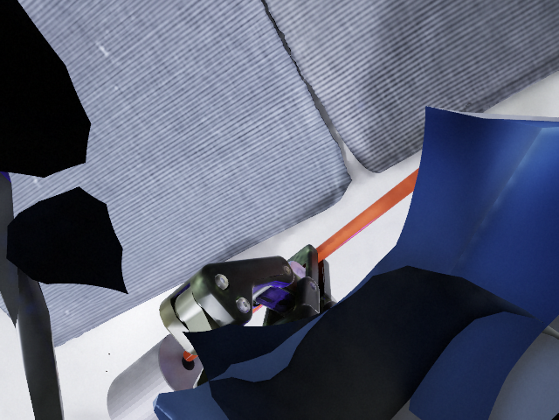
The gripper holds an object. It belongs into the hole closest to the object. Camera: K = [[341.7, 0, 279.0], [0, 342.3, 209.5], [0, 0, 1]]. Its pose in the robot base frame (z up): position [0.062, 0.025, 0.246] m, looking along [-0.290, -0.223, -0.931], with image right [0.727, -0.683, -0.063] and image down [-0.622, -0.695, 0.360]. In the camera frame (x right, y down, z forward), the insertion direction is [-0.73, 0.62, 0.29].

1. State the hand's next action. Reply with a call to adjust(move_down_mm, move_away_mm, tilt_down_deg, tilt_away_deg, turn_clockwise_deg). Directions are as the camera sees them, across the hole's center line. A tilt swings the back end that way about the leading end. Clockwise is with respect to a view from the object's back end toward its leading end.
adjust(3.9, -1.7, 0, 0, 0)
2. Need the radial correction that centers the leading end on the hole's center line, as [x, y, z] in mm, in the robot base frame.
[0.0, -2.8, 3.1]
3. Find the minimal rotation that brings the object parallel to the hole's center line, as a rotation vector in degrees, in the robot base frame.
[0, 0, 0]
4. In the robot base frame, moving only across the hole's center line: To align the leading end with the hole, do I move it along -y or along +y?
-y
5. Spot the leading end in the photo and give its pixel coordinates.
(187, 355)
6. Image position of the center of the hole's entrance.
(188, 362)
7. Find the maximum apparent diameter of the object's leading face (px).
12
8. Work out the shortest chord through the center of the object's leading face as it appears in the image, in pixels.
9
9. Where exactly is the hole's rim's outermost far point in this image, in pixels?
(192, 359)
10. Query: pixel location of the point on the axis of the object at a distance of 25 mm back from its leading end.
(211, 337)
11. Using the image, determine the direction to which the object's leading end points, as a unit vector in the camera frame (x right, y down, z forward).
[-0.73, 0.62, 0.29]
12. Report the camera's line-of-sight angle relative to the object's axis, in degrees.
48
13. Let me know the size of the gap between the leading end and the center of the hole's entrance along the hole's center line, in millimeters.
1
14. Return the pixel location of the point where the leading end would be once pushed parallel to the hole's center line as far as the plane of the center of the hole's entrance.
(186, 356)
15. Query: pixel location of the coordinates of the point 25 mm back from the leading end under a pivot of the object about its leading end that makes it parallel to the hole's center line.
(211, 337)
